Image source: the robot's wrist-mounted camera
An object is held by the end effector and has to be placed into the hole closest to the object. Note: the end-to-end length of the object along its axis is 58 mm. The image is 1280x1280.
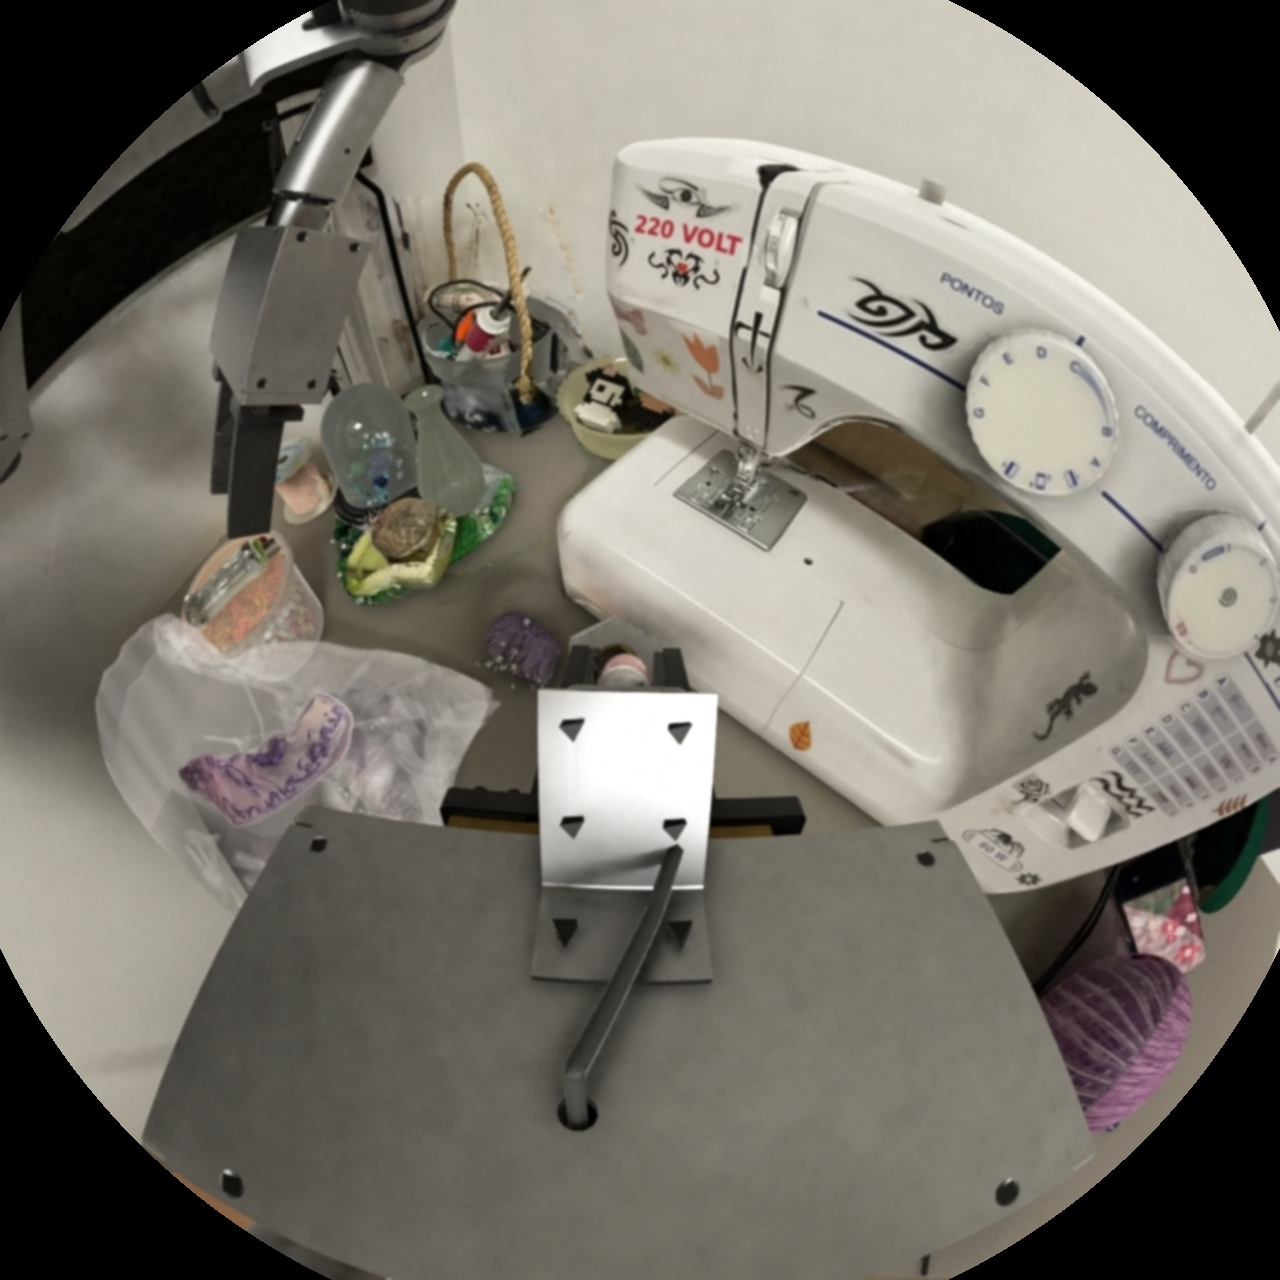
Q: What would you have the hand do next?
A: Swing the object's back end 8.3° to the right, pivoting on its leading end. Shift the object 2 mm toward the top of the picture. Then push it straight in.
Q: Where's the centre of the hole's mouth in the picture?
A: [616, 668]
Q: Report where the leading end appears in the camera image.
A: [624, 677]
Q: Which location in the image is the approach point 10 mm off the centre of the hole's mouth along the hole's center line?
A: [618, 670]
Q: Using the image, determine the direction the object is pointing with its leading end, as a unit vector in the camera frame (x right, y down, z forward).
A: [-0.03, -0.04, 1.00]
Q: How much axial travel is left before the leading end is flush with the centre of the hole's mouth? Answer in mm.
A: Hard to tell when looking along the axis: probably 18 to 44 mm. A look from the side would settle it.
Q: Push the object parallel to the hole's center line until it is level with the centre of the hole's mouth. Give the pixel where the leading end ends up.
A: [616, 671]
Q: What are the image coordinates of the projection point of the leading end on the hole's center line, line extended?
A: [624, 673]
